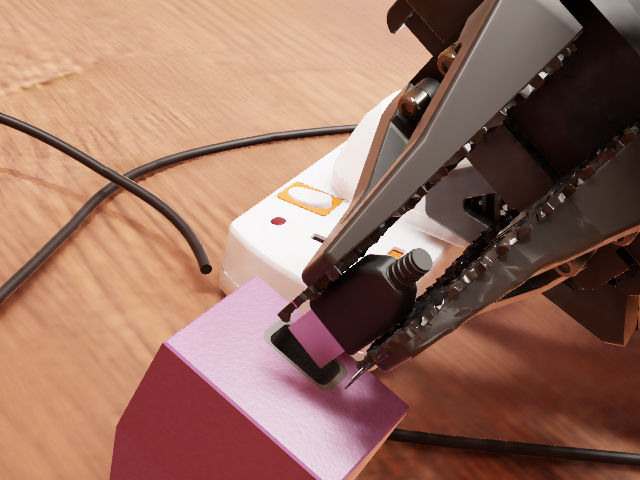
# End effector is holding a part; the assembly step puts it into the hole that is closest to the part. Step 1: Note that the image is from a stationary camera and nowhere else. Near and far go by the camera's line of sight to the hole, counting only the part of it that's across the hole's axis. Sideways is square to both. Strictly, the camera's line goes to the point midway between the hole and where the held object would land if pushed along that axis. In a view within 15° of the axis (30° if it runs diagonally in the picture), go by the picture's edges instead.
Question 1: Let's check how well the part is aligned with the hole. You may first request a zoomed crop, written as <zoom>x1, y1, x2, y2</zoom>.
<zoom>200, 130, 510, 440</zoom>
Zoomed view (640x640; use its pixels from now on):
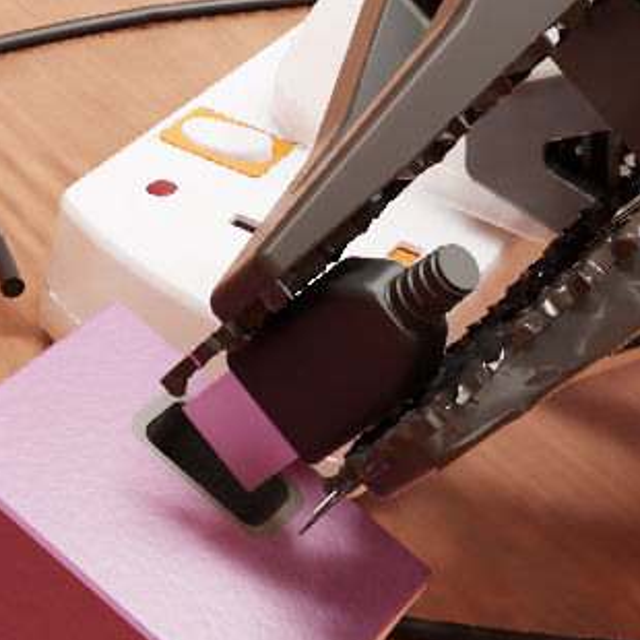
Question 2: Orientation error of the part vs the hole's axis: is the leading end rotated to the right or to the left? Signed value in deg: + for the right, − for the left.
-13
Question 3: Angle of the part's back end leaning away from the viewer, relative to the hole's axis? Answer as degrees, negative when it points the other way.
-9
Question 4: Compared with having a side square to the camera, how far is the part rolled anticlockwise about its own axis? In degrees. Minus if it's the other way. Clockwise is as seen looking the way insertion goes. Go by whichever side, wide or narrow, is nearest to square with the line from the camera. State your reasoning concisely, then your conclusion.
Across its leading end, its midline runs from x=192, y=398 to x=260, y=483
Square to the camera, that would run from x=194, y=397 to x=258, y=484
So it's rolled about 2° anticlockwise
So: 2
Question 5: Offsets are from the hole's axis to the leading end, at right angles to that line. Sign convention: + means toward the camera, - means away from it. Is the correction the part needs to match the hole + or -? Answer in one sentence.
The correction is -.
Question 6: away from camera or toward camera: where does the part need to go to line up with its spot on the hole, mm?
away from camera, 1.4 mm
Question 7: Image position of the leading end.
x=226, y=440
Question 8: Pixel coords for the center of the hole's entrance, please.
x=217, y=462
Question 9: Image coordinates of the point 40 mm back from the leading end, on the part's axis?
x=439, y=281
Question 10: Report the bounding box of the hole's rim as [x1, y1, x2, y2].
[137, 395, 296, 532]
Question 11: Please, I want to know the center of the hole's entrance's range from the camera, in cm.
28.2 cm
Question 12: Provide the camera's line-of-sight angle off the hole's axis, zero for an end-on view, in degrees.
49°
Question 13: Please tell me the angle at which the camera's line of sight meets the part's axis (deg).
42°
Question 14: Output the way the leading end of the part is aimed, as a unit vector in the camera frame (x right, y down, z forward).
[-0.54, 0.46, 0.71]
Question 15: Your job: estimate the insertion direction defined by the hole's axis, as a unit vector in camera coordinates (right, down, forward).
[-0.43, 0.68, 0.59]
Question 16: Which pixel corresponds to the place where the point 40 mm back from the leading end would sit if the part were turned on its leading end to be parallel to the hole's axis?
x=393, y=191
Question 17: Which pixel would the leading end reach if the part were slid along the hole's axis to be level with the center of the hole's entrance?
x=208, y=466
